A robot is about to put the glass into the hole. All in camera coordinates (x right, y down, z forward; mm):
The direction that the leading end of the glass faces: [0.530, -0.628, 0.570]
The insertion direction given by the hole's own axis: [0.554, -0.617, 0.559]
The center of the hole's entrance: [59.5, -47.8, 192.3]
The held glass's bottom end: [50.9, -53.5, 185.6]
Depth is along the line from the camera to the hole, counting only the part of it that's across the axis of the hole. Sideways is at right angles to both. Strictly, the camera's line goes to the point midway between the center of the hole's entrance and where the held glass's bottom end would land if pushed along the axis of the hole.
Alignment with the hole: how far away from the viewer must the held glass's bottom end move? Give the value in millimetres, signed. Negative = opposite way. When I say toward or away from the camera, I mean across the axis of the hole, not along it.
5
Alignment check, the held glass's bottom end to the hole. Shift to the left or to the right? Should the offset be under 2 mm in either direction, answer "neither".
right
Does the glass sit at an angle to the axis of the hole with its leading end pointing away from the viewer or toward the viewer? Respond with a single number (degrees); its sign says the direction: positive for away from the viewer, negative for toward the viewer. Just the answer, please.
1
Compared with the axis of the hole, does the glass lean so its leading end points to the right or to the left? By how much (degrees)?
left, 1°
